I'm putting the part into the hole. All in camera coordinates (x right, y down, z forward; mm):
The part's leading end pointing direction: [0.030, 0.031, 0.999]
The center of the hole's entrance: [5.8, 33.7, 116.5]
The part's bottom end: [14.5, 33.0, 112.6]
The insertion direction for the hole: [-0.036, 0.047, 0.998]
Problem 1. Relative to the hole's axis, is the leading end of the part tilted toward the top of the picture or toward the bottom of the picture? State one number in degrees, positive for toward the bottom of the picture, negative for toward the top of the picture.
-1

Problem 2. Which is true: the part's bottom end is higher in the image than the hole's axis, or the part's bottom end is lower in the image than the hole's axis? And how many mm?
1 mm higher

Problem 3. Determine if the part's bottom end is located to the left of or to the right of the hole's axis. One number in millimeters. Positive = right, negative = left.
9

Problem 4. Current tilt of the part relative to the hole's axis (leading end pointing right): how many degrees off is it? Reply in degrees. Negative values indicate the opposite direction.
4
